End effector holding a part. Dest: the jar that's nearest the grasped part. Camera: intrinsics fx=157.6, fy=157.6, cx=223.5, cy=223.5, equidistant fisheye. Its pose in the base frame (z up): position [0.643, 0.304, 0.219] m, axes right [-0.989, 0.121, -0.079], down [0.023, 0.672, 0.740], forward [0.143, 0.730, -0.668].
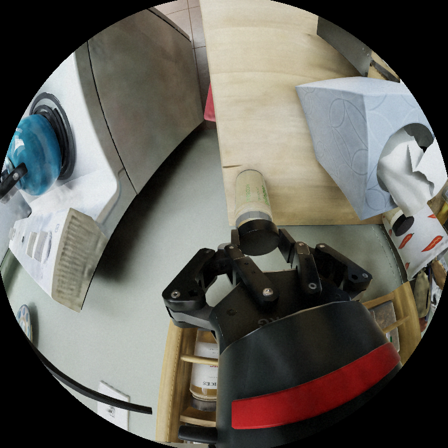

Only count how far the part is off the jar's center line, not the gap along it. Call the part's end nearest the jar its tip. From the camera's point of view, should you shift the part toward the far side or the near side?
The near side

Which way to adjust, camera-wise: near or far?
Near.

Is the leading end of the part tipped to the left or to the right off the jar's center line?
left

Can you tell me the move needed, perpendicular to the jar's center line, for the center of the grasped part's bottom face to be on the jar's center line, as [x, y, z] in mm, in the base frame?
[2.9, -3.0, 0.0]

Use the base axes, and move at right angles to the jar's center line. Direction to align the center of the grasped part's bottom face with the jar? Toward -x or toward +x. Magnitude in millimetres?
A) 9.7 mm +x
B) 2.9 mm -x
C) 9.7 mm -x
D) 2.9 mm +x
D

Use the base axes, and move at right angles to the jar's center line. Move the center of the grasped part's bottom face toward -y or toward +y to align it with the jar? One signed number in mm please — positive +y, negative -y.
-3.0

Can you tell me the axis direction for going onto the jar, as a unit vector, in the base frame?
[0.00, 0.00, -1.00]

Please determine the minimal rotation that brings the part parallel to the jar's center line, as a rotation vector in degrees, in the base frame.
[-1, 4, 0]
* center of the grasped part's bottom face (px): (256, 234)
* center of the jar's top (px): (254, 229)
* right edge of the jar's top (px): (272, 228)
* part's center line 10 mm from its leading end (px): (258, 241)
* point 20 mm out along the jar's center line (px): (255, 244)
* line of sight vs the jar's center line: 50.0 degrees
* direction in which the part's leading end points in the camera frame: [0.01, -0.72, 0.69]
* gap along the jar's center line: 4.2 mm
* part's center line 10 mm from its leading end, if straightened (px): (257, 241)
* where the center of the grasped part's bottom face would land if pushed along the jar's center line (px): (256, 231)
